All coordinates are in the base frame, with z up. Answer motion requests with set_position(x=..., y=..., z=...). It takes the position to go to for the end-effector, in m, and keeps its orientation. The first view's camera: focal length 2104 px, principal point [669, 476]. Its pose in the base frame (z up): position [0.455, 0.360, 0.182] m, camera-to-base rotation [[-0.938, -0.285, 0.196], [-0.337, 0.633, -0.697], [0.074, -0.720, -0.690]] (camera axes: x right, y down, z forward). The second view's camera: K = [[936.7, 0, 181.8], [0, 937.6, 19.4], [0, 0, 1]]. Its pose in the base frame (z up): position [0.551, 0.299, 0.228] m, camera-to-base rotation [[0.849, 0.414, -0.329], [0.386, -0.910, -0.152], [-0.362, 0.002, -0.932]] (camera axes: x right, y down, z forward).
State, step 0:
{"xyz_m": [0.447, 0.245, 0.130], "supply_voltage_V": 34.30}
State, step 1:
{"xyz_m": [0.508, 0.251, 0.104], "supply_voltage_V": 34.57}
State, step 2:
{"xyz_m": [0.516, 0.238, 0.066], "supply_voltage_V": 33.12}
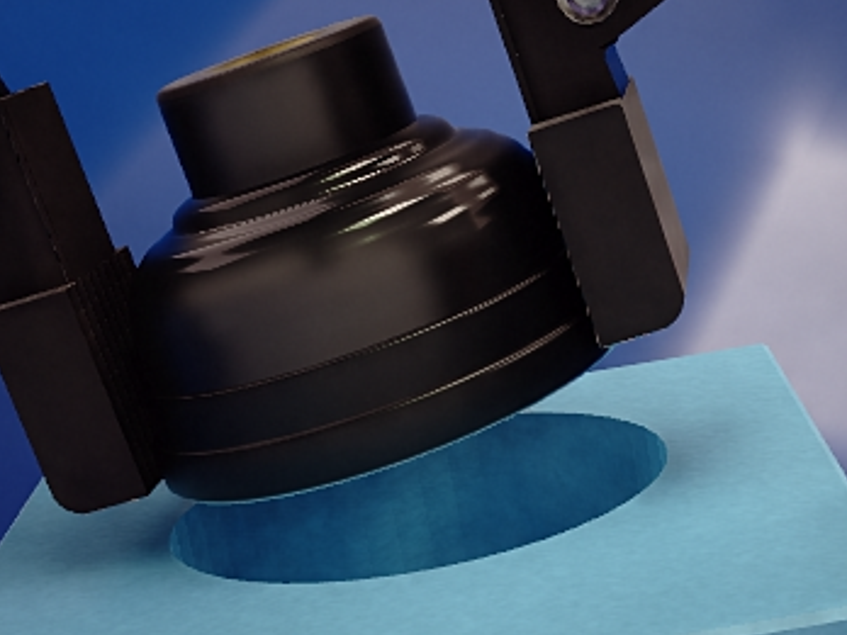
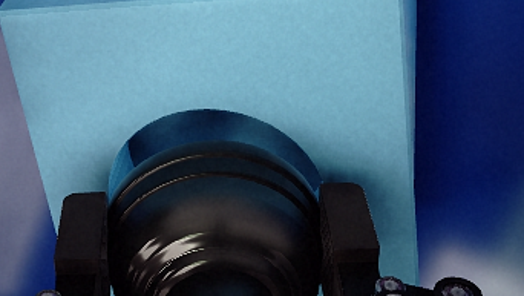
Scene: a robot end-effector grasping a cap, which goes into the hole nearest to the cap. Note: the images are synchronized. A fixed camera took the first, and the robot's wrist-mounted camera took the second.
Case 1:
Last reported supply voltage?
33.12 V
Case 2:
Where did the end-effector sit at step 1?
[0.508, 0.251, 0.104]
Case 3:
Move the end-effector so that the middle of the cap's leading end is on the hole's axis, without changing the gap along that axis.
set_position(x=0.516, y=0.238, z=0.066)
